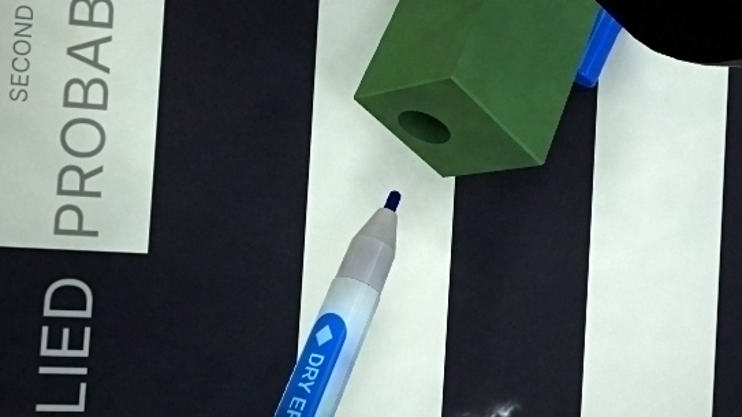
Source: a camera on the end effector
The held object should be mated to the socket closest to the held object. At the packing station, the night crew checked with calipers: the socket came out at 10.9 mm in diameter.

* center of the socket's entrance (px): (424, 127)
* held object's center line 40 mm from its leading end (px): (319, 379)
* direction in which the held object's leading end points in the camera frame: [0.31, -0.79, 0.52]
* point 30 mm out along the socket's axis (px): (366, 261)
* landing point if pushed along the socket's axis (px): (418, 141)
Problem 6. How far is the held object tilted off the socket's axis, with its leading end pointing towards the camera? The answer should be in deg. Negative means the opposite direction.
-4
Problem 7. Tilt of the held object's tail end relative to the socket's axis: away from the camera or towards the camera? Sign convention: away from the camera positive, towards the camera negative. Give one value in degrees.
-4
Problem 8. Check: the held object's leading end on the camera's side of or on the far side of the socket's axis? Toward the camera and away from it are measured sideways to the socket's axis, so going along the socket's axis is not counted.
far side
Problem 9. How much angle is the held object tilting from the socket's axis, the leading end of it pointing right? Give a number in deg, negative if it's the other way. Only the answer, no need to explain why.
-1
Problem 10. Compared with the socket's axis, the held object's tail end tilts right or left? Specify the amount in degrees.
right, 1 degree
